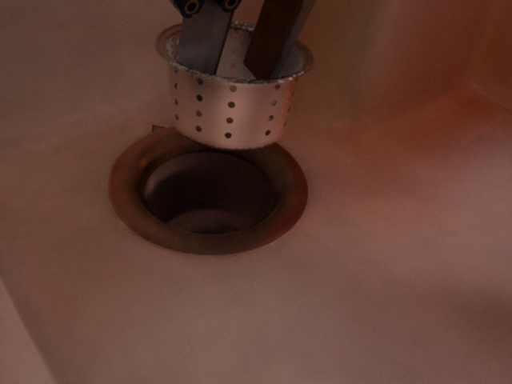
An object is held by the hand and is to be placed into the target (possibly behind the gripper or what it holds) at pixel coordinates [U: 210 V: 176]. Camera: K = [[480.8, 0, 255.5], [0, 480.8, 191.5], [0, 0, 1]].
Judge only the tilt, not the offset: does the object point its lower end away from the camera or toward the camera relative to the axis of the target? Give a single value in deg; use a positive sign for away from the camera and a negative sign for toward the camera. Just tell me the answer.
-5

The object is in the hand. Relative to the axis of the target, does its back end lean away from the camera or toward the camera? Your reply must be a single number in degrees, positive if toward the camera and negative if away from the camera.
-5

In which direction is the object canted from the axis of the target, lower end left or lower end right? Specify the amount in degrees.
Left, 1°

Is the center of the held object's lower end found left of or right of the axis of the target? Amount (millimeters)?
Right, 8 mm

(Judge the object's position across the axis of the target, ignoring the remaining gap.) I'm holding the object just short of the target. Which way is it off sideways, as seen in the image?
Right.

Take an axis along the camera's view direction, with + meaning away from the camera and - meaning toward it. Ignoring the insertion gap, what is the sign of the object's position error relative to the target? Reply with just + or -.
+

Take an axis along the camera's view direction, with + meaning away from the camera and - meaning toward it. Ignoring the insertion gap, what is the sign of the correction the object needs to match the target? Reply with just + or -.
-
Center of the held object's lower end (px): (228, 121)
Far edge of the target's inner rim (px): (214, 130)
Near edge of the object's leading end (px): (226, 152)
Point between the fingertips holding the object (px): (226, 80)
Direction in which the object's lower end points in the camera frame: [-0.12, 0.79, 0.60]
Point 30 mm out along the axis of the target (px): (213, 133)
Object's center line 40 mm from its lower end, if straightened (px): (233, 53)
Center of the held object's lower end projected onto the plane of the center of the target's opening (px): (224, 165)
